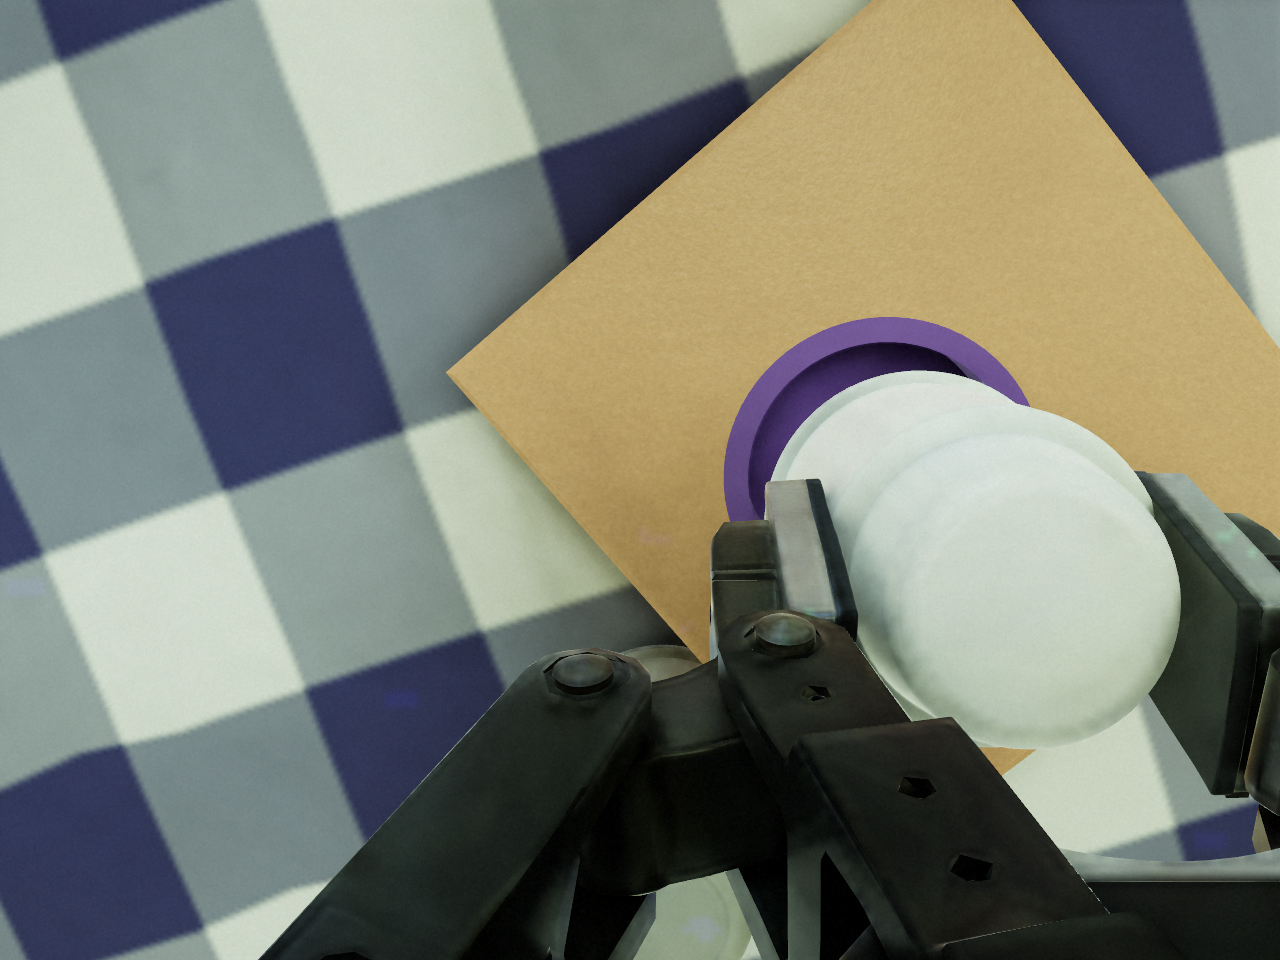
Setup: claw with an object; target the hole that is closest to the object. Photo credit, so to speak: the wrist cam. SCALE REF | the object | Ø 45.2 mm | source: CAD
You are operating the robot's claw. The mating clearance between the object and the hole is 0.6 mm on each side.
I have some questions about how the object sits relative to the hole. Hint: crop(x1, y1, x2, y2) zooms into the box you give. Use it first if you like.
crop(510, 90, 1220, 800)
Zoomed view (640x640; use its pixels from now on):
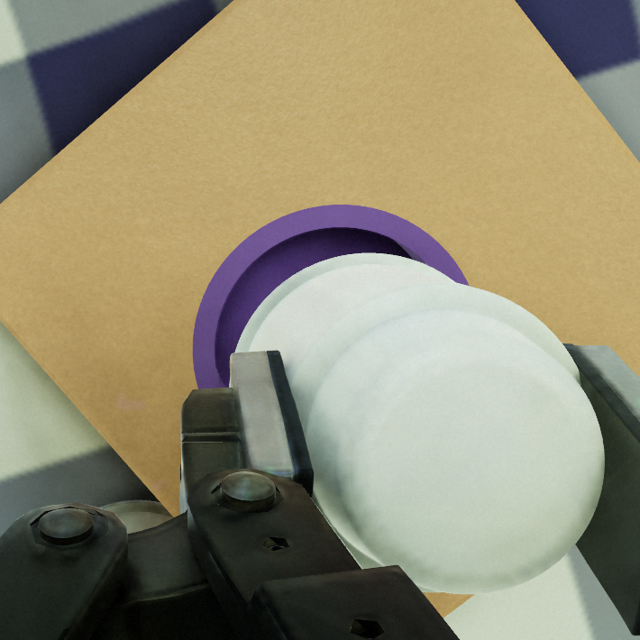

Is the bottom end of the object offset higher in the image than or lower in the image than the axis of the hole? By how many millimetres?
lower, 0.6 mm

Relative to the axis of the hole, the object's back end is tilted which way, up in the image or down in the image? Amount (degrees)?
up, 6 degrees

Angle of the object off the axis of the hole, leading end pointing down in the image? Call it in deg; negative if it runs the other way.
6

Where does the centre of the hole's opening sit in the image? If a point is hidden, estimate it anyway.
[336, 348]

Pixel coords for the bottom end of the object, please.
[364, 389]

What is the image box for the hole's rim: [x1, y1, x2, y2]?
[214, 227, 458, 465]

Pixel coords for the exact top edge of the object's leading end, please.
[367, 252]

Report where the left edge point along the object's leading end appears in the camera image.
[228, 388]

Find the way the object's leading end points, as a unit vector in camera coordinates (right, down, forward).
[0.03, -0.10, 0.99]

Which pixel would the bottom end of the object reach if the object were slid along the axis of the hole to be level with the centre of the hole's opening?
[336, 351]
